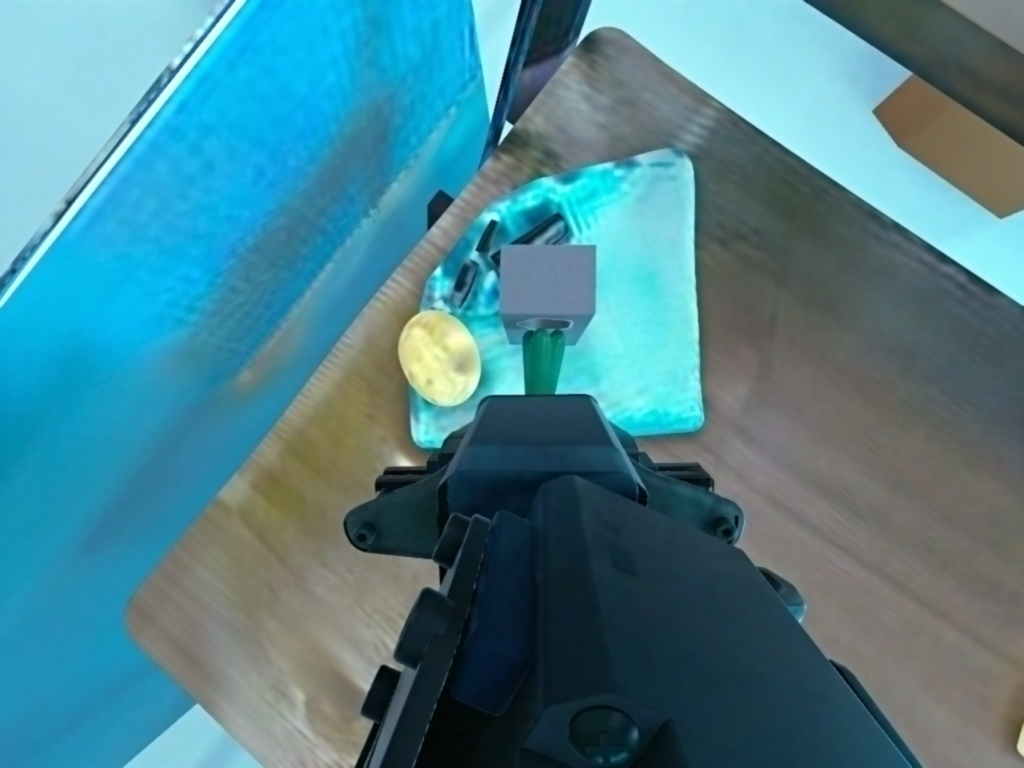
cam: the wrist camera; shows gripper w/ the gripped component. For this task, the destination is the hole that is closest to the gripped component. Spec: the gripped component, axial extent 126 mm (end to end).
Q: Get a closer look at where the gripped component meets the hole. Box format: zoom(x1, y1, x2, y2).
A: zoom(500, 290, 610, 400)
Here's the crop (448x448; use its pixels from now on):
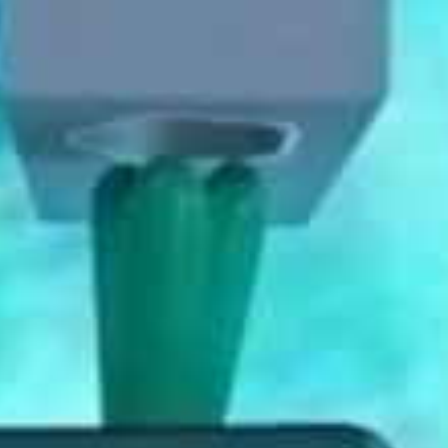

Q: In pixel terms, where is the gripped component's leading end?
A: (185, 163)

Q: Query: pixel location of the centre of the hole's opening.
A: (187, 141)

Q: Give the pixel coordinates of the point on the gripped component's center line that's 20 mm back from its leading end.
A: (176, 366)

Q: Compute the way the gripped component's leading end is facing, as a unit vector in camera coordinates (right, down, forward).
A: [0.05, -1.00, 0.07]

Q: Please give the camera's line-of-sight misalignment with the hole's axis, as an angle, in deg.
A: 78°

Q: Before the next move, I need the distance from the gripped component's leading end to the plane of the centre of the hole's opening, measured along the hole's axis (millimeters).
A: 2.8 mm

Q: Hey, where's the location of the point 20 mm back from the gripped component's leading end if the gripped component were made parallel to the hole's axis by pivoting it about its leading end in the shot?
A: (181, 366)

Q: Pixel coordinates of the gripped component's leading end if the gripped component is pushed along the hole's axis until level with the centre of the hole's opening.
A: (186, 135)

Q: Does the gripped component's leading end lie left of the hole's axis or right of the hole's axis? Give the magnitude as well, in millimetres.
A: left, 0.1 mm

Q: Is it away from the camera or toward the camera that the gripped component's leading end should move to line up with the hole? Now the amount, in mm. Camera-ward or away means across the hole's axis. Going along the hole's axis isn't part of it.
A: away, 2.7 mm
